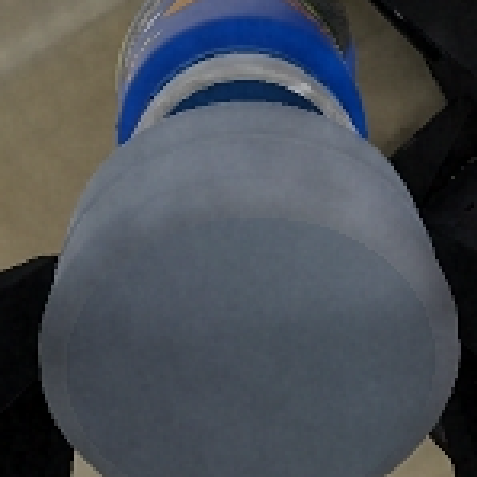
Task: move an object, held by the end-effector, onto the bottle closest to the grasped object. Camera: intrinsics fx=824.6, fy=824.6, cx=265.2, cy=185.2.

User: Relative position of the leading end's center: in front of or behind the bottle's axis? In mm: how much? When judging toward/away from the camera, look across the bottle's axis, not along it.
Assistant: 3 mm behind
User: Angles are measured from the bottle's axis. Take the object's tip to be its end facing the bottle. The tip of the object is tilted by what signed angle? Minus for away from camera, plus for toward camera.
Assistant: +12°
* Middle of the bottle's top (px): [246, 185]
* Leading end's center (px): [245, 264]
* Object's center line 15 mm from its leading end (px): [250, 344]
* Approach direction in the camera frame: [-0.04, -0.25, 0.97]
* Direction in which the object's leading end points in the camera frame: [-0.05, -0.45, 0.89]
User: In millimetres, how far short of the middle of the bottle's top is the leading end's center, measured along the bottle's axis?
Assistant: Hard to tell from nearly end-on: roughly 18 to 31 mm. A side view would help.
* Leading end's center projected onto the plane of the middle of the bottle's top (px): [242, 206]
